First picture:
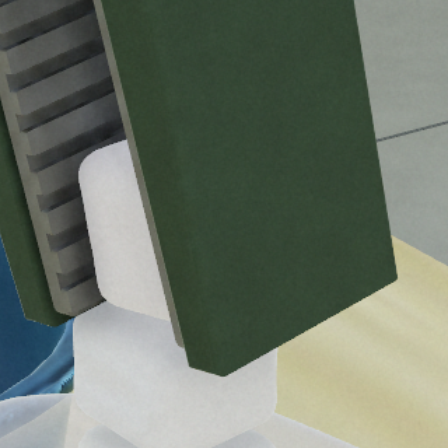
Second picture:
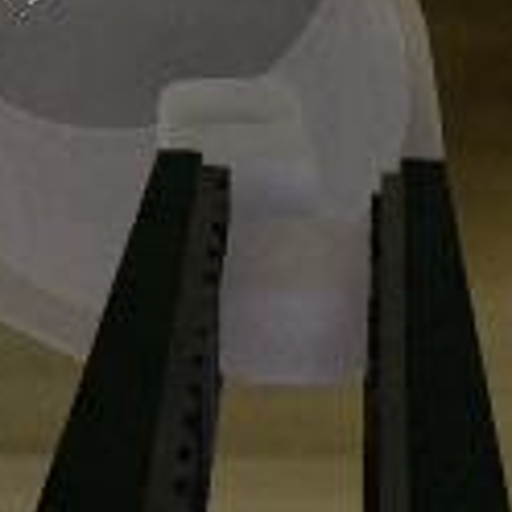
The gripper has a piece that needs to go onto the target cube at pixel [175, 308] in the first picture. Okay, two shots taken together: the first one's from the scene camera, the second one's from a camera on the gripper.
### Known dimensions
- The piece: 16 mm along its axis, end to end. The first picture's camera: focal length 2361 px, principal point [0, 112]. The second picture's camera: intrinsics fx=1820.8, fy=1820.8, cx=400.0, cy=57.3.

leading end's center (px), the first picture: [191, 303]
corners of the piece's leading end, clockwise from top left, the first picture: [95, 310], [188, 271], [291, 295], [195, 337]
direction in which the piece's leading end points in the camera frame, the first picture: [0.18, 0.95, 0.24]
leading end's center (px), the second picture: [298, 260]
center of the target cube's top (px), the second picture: [249, 232]
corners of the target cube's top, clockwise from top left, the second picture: [182, 174], [318, 166], [313, 287], [181, 296]
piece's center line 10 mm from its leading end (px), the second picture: [295, 309]
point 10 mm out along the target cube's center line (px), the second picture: [264, 275]
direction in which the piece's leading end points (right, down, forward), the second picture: [-0.01, -0.41, 0.91]
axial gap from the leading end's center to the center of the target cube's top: 3.4 mm
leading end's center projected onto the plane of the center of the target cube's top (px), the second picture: [293, 246]
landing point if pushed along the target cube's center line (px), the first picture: [191, 333]
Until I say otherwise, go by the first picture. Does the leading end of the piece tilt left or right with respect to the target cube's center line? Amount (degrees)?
9.7 degrees right
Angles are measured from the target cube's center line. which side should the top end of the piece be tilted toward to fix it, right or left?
right
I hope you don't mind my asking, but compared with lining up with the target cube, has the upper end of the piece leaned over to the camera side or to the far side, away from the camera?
Far side
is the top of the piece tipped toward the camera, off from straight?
no
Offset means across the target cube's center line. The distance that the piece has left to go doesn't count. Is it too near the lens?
Yes
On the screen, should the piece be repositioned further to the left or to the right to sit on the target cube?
It should be repositioned further to the left.
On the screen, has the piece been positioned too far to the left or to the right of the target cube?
It has been positioned too far to the right.
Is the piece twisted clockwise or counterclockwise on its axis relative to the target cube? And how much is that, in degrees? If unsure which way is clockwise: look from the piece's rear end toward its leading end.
0.4 degrees counterclockwise
